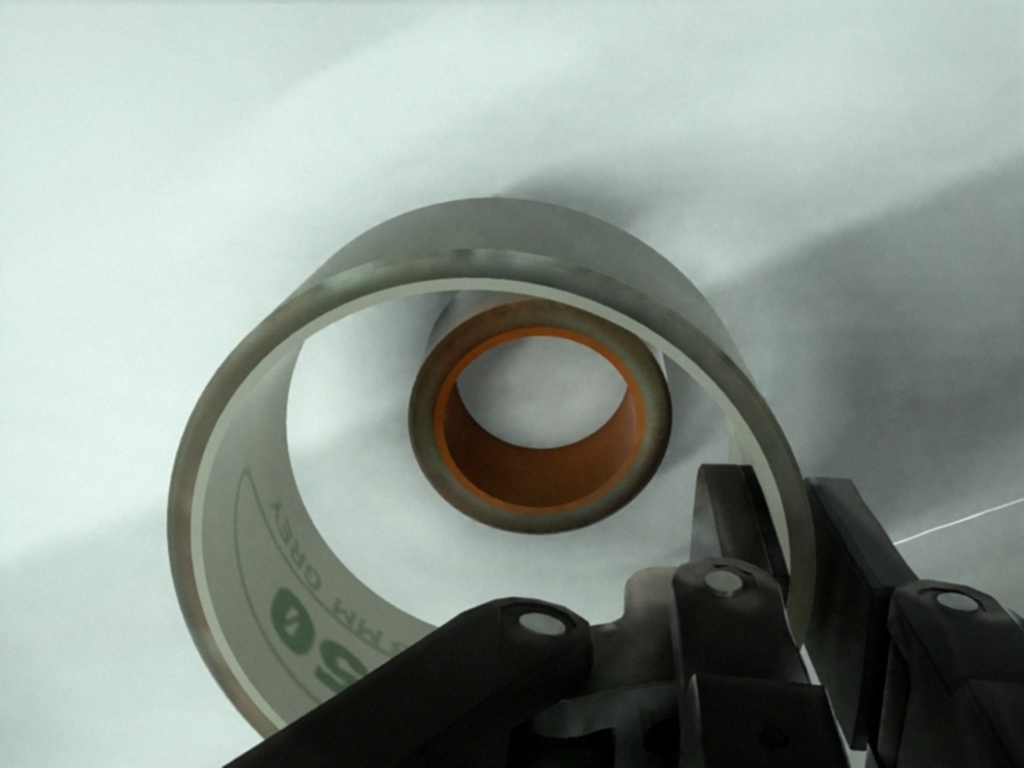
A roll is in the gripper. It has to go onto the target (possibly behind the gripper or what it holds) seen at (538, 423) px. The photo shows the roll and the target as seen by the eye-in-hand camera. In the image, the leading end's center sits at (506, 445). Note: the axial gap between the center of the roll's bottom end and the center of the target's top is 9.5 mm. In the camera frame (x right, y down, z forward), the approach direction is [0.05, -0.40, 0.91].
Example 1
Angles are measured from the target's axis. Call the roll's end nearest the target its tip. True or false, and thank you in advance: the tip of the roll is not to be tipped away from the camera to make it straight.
True

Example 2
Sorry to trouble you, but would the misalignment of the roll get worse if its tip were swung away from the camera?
Yes

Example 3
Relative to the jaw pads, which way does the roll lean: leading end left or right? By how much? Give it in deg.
Left, 1 degree

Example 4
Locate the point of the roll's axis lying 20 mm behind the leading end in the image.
(499, 490)

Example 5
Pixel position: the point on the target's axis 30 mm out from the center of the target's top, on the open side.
(533, 507)

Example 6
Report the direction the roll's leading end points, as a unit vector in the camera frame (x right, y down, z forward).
[0.05, -0.29, 0.95]

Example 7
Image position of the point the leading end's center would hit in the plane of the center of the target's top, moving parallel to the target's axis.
(508, 422)
